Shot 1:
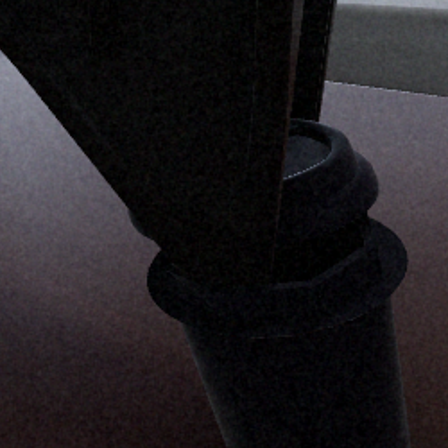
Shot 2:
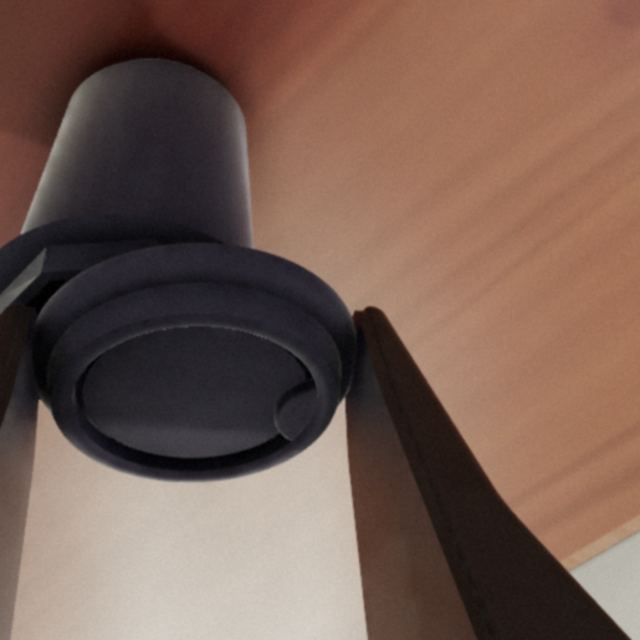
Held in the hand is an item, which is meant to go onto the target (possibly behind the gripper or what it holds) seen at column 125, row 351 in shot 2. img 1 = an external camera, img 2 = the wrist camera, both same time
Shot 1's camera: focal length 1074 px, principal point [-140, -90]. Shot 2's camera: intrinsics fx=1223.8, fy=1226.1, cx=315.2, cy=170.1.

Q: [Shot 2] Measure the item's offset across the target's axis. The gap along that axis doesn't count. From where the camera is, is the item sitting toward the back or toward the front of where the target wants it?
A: front
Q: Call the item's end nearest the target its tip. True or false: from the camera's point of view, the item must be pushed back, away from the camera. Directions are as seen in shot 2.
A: True
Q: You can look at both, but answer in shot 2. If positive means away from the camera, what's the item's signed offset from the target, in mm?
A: -3.5 mm
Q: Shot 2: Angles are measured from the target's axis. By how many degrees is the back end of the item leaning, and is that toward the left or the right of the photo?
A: 4°, toward the right.
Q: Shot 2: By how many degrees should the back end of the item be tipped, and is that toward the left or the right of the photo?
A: 4°, toward the left.
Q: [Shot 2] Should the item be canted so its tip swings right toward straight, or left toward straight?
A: Right
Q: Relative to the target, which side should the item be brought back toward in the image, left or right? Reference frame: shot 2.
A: Left
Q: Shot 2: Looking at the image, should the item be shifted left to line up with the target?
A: Yes
